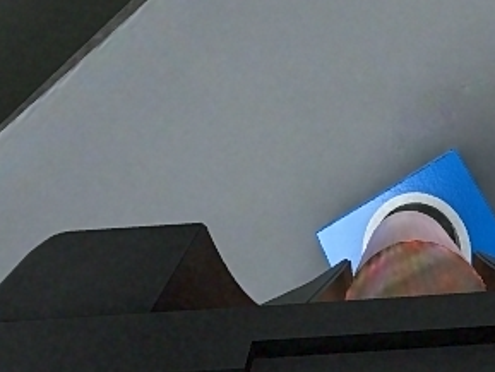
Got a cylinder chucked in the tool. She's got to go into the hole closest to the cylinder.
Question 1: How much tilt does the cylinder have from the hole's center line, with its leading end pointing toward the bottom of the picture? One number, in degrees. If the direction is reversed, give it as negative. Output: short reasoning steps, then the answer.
Leading end at (409, 258)
50 mm back along its center line: (412, 285)
If it were straight, that would be at (411, 287)
The difference has a component of 2.2 px toward the top of the picture
At about 3.01 px/mm, that's 2.2 / 3.01 = 0.7 mm
Its tail end leans asin(0.7 / 50) = 1° that way, so its leading end points toward the bottom of the picture
Answer: 1
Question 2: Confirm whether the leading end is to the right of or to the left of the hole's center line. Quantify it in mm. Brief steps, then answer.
Leading end at (409, 258), hole at (416, 251)
Gap along the axis ≈ 2.0 mm
Pushed straight in, it lands at (409, 257)
Its miss has a component of 7.0 px left
Scale that way ≈ 1.98 px/mm
Offset = 7.0 / 1.98 = 3.5 mm
Answer: left, 3.5 mm
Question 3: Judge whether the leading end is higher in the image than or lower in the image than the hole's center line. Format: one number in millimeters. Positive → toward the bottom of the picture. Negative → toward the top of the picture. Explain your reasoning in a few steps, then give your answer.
Leading end at (409, 258), hole at (416, 251)
Gap along the axis ≈ 2.0 mm
Pushed straight in, it lands at (409, 257)
Its miss has a component of 6.9 px toward the bottom of the picture
Scale that way ≈ 2.23 px/mm
Offset = 6.9 / 2.23 = 3.1 mm
Answer: 3.1
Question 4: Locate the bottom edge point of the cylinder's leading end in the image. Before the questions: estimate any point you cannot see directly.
(410, 310)
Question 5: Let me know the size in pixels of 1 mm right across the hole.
2.0
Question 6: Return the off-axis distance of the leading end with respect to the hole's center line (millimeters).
4.7 mm
